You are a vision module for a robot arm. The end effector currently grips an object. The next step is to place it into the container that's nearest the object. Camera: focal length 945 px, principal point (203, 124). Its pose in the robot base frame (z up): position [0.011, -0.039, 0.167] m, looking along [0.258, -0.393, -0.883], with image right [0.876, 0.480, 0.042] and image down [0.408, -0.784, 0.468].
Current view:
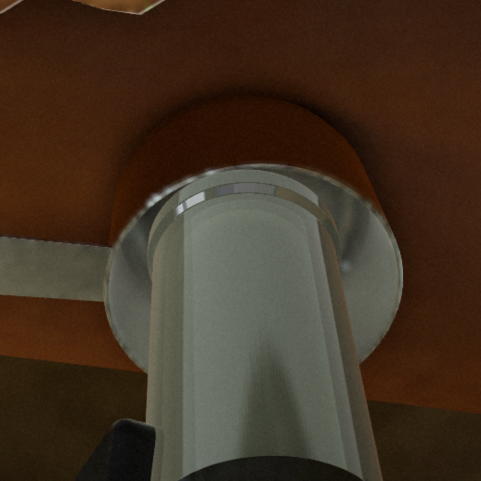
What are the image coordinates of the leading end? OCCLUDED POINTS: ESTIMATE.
(243, 246)

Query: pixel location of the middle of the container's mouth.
(253, 293)

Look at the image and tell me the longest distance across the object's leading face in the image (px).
189 px

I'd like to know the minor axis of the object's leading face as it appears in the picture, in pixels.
147 px

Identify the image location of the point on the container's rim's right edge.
(398, 273)

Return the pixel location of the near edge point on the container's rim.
(236, 169)

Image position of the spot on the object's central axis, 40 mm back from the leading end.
(257, 431)

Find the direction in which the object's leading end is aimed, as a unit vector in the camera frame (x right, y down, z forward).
[-0.01, -0.53, 0.85]

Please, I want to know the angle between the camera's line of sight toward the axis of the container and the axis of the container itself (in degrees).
38 deg

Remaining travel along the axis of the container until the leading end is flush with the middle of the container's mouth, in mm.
1.3 mm

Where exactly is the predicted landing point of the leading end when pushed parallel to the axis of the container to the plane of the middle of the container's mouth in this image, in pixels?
(242, 241)

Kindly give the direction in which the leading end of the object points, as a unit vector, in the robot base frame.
[-0.01, 0.08, -1.00]

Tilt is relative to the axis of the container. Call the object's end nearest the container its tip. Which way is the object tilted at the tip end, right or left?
Right

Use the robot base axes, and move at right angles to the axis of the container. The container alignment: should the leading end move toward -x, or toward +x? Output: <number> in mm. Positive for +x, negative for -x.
7.5

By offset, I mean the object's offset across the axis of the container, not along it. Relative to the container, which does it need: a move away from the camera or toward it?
away

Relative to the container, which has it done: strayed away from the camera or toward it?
toward

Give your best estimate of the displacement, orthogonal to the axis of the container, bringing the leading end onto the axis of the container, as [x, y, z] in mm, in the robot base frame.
[7.5, -8.9, 0.0]

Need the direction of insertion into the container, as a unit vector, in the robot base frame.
[0.00, 0.00, -1.00]

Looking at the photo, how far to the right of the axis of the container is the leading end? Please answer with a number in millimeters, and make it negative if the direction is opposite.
-0.7

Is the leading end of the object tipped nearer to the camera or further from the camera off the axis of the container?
nearer

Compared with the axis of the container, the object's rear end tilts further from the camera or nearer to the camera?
further
